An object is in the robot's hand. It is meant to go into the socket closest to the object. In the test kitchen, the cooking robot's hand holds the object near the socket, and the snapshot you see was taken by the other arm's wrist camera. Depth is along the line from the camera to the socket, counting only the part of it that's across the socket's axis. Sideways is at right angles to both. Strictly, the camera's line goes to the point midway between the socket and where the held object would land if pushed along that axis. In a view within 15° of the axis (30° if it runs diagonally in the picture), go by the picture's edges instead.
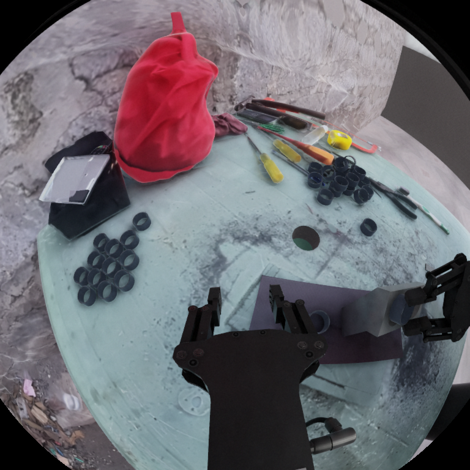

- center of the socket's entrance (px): [397, 312]
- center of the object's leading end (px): [397, 307]
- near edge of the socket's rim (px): [390, 309]
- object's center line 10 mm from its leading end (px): [404, 310]
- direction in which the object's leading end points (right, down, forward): [-0.19, -0.05, 0.98]
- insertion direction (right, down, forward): [-0.19, -0.04, 0.98]
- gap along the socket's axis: 0.3 mm
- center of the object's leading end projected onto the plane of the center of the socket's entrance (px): [397, 307]

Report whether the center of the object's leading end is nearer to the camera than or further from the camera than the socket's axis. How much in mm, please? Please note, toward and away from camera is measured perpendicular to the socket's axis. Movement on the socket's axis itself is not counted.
Can't tell exactly from this view: probably between 12.0 mm nearer and 0.0 mm. I'd look again from closer, or from another side.

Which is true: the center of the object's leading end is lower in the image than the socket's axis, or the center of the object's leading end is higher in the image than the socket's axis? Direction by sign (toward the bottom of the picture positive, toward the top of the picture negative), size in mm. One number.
-4.3

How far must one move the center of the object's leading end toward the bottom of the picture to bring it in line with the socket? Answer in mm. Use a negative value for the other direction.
4.3
